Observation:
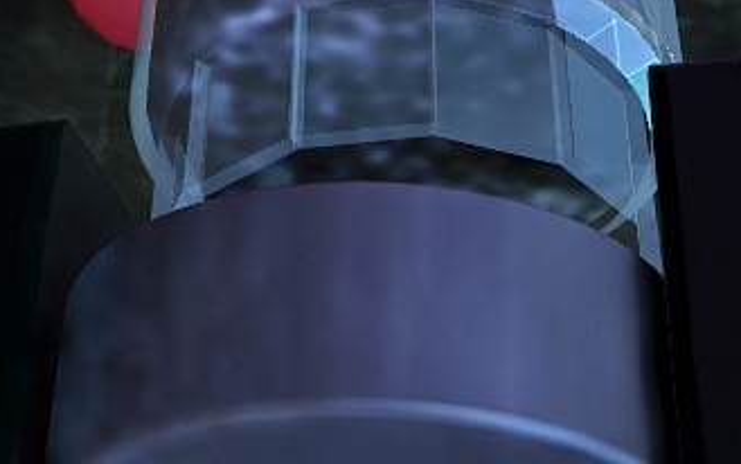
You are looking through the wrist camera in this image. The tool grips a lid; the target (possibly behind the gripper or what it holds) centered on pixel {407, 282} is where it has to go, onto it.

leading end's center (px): x=374, y=338
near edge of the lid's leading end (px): x=371, y=178
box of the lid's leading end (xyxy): [65, 180, 687, 461]
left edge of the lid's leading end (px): x=68, y=331
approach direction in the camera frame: [0.03, -0.72, 0.69]
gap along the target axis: 5 mm
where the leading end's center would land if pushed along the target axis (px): x=374, y=278
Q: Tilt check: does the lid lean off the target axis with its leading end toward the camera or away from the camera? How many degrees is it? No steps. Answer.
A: toward, 5°
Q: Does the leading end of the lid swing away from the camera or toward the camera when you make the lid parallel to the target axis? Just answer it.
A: away
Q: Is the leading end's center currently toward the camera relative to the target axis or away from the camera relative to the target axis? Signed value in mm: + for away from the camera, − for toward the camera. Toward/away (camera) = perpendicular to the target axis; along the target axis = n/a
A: 0
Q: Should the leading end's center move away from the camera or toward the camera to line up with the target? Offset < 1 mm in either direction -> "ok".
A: ok
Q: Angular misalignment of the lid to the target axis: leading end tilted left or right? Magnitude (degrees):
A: right, 1°
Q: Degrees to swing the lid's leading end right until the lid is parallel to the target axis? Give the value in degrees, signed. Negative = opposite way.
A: -1
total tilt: 5°
